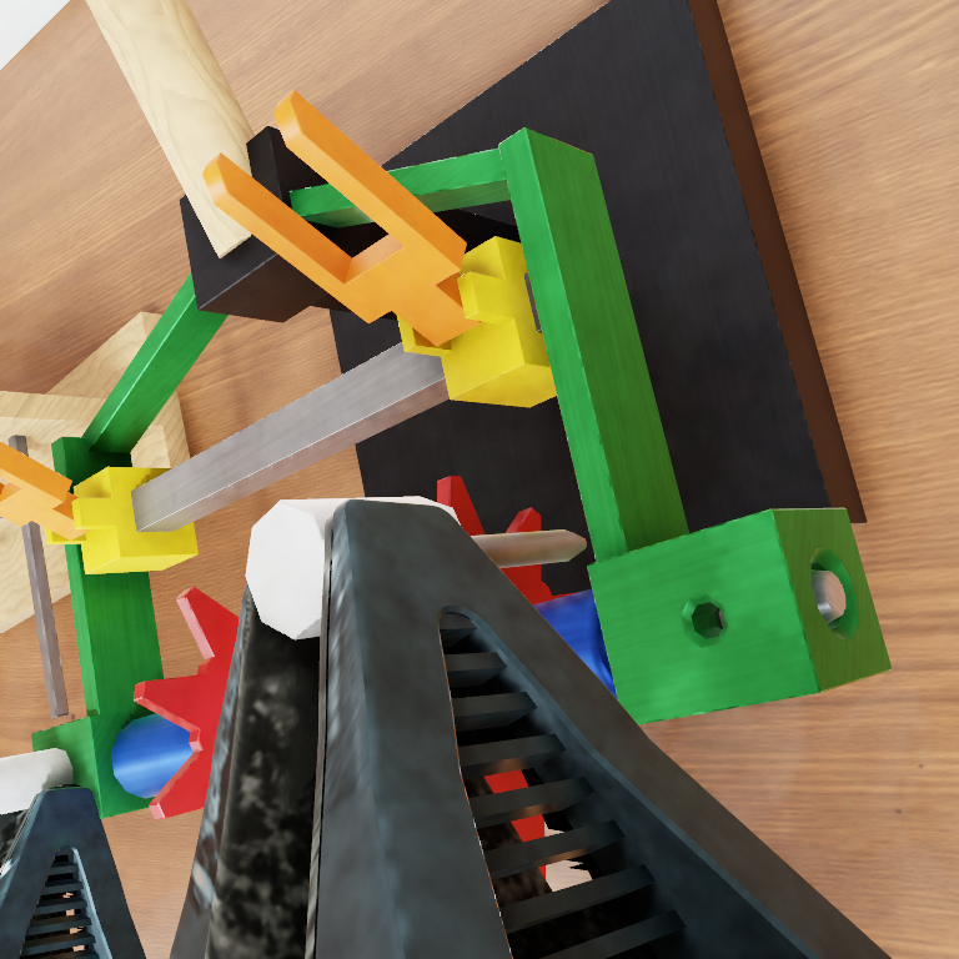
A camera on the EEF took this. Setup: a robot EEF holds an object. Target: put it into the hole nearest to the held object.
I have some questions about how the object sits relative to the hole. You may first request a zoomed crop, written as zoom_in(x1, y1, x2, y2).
zoom_in(410, 350, 810, 750)
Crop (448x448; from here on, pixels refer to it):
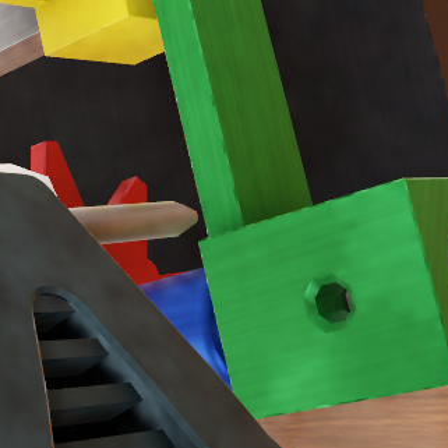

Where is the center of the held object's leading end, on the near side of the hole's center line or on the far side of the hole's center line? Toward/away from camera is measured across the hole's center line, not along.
Far side

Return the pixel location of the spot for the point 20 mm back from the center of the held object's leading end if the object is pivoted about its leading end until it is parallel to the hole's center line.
(92, 222)

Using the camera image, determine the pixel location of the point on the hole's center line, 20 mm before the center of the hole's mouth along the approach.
(250, 316)

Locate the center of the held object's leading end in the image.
(193, 217)

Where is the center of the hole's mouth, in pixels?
(329, 303)

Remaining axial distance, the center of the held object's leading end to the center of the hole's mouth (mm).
24.1 mm

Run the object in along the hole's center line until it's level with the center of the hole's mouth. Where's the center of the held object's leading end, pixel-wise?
(292, 211)

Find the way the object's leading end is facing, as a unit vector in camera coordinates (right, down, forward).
[0.67, -0.01, 0.75]
